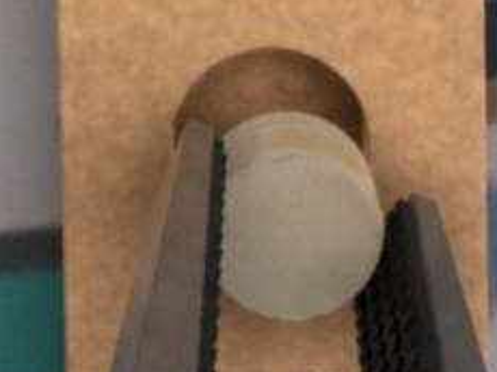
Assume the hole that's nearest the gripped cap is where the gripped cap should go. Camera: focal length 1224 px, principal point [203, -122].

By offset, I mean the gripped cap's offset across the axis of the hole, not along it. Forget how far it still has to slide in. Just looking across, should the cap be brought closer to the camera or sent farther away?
closer
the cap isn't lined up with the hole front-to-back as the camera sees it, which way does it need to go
forward, toward the camera
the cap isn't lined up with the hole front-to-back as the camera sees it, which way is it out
back, away from the camera
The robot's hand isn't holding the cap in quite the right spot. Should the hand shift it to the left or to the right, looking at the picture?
It should shift it to the left.
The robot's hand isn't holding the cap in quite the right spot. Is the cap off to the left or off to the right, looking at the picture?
It's off to the right.
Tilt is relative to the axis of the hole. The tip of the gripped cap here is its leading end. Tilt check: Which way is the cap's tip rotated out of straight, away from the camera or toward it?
The tip is rotated 8° toward the camera.
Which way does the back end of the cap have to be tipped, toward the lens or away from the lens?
Toward the lens
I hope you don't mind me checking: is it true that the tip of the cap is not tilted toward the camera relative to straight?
No
